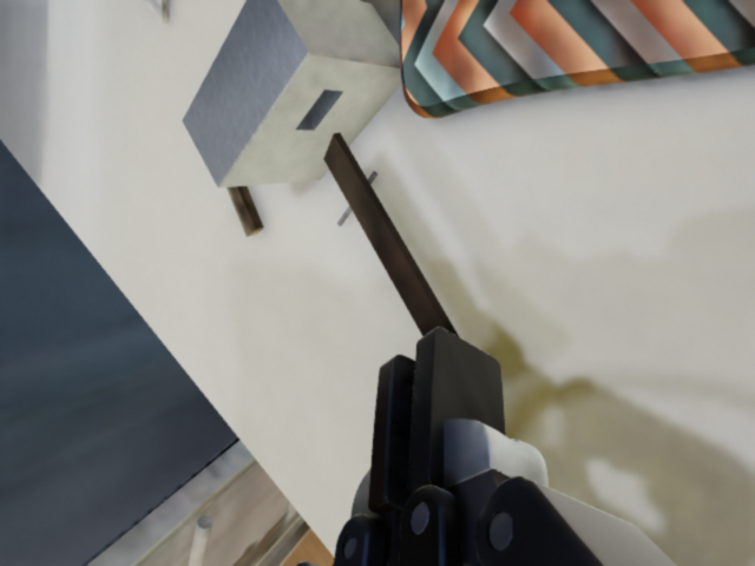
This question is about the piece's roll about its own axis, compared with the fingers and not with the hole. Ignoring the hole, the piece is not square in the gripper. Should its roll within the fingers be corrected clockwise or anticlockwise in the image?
Clockwise
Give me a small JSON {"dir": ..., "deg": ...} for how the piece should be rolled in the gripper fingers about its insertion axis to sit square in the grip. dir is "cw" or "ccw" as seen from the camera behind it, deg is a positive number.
{"dir": "cw", "deg": 18}
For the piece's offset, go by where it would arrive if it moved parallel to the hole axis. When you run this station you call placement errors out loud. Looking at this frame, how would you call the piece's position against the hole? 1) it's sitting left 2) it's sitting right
1
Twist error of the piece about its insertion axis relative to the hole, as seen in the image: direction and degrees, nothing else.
counterclockwise 17°
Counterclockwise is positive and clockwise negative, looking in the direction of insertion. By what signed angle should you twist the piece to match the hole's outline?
-17°
